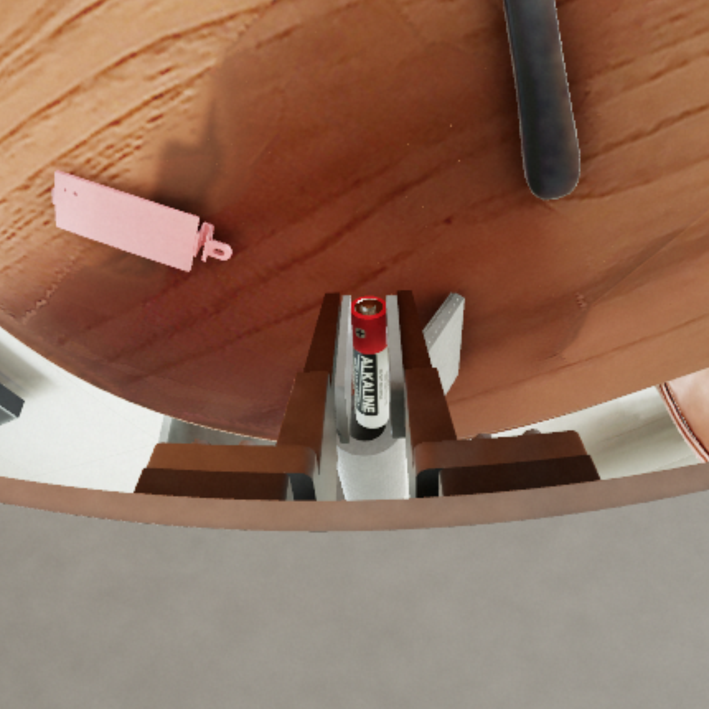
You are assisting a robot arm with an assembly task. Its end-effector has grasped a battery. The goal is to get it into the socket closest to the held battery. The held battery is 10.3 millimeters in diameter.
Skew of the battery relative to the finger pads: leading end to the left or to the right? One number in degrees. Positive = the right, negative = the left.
-1

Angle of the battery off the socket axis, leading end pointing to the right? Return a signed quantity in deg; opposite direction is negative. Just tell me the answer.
-3

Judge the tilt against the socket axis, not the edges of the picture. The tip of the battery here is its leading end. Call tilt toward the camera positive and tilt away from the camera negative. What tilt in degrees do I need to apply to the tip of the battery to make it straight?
-11°

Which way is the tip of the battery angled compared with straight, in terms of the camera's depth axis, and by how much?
Toward the camera, 11°

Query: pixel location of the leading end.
[372, 416]

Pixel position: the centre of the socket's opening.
[365, 423]

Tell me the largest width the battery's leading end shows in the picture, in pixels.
33 px

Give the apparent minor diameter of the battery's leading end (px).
24 px

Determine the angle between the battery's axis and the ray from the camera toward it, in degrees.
42°

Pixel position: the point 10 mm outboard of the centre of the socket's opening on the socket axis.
[362, 406]

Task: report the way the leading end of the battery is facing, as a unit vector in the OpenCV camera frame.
[-0.02, 0.87, 0.50]

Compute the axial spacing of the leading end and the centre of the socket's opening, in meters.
0.0040 m

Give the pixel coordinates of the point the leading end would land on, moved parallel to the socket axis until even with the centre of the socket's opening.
[373, 423]

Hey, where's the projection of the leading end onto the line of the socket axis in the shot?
[364, 416]
